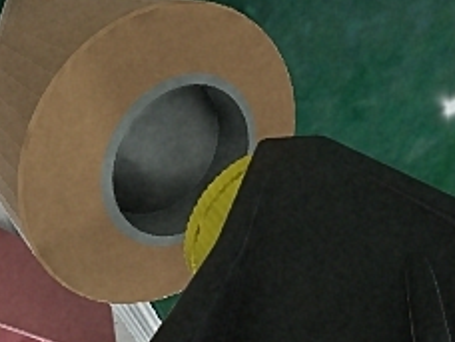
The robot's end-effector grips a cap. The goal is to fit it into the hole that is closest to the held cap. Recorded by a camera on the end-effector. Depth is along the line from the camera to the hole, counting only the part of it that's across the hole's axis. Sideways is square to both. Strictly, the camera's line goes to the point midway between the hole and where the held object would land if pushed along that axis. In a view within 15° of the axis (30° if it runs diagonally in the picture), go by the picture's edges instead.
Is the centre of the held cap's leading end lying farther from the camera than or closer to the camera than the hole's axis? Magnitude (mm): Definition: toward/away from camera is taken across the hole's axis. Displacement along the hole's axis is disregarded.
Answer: 7.8 mm farther

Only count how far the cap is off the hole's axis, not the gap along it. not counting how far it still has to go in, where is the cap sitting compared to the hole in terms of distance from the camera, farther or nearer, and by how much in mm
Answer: farther, 7.8 mm

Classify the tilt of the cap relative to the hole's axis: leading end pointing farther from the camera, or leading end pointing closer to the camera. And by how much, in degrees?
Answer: 3 deg farther

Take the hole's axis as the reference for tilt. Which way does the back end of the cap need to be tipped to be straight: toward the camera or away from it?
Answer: The back end needs to be tipped away from the camera.

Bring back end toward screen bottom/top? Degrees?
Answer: Toward screen top, 7°

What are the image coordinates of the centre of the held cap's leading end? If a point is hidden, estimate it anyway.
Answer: (256, 221)

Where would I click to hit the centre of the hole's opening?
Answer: (188, 162)

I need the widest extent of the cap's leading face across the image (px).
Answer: 164

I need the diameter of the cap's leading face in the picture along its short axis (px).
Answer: 107

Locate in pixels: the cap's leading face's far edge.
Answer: (296, 246)

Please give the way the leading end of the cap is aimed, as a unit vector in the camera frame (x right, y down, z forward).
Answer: [-0.56, -0.37, 0.74]

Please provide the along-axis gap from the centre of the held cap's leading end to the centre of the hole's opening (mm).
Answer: 17.6

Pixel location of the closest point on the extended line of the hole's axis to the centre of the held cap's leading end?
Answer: (241, 195)

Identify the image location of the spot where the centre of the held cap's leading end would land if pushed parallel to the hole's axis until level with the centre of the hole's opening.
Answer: (204, 187)
